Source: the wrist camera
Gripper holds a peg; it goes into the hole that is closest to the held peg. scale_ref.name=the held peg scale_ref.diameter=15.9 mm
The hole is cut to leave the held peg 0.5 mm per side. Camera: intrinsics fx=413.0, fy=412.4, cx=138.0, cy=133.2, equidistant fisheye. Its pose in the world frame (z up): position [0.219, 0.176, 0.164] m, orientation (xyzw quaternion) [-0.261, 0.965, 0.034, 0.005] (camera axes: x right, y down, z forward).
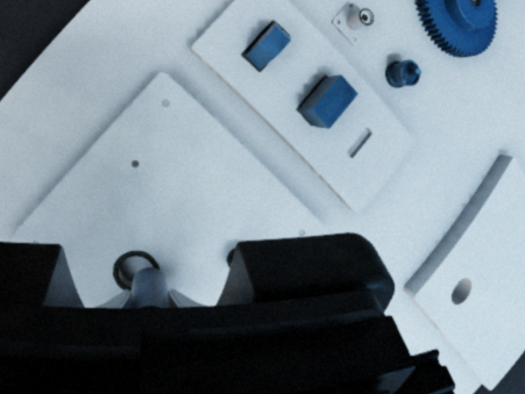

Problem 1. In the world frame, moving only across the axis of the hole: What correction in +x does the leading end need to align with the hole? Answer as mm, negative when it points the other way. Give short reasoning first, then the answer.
Move right ≈ -6.5 mm, along [-0.88, -0.47, 0.00]
Move away from the camera ≈ -3.4 mm, along [-0.47, 0.88, 0.00]
x: -6.5 × -0.88 + -3.4 × -0.47 = 7.3 mm
So: 7.3
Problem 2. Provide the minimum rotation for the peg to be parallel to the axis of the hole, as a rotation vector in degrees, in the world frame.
[-5, -3, 0]
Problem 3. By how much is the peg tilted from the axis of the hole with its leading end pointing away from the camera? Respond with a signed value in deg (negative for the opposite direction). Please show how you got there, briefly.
Leading end at (149, 283)
30 mm back along its center line: (150, 306)
If it were straight, that would be at (149, 313)
The difference has a component of 6.5 px towards the camera
At about 2.17 px/mm, that's 6.5 / 2.17 = 3.0 mm
Its rear end leans asin(3.0 / 30) = 6° that way, so its leading end points away from the camera
So: 6
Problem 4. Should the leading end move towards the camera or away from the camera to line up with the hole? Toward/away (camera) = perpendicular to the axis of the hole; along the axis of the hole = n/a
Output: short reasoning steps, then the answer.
Leading end at (149, 283), hole at (136, 272)
Gap along the axis ≈ 3.9 mm
Pushed straight in, it lands at (149, 279)
Its miss has a component of 6.5 px away from the camera
Scale that way ≈ 1.91 px/mm
Offset = 6.5 / 1.91 = 3.4 mm
So: Towards
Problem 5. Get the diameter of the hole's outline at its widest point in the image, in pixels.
36 px
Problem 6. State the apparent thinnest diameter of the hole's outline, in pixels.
32 px
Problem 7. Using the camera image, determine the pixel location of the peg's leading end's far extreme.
(149, 298)
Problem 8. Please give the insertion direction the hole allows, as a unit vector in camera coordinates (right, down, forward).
[0.03, -0.06, 1.00]
